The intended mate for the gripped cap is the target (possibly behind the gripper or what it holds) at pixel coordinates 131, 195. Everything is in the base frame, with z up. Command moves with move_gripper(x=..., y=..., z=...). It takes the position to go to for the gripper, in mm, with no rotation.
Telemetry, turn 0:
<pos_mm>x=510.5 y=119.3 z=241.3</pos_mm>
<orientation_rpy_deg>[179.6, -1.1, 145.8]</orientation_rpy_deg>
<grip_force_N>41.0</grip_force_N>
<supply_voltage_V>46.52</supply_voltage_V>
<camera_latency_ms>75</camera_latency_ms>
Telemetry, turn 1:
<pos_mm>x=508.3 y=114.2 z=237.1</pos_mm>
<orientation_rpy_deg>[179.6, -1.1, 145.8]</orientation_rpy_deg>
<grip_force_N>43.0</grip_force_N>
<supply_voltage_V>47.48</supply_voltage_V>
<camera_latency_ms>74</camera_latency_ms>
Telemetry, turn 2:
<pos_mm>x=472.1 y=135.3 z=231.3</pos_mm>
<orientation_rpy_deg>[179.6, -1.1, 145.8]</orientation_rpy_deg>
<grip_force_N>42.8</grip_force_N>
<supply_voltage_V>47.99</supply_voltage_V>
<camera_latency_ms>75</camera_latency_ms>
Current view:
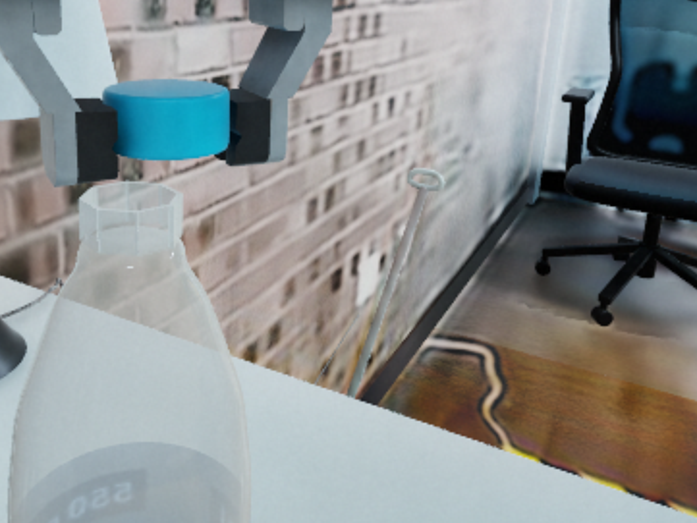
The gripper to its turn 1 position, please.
move_gripper(x=508.3, y=114.2, z=237.1)
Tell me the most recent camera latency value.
75 ms
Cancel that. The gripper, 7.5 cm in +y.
move_gripper(x=472.1, y=210.3, z=231.3)
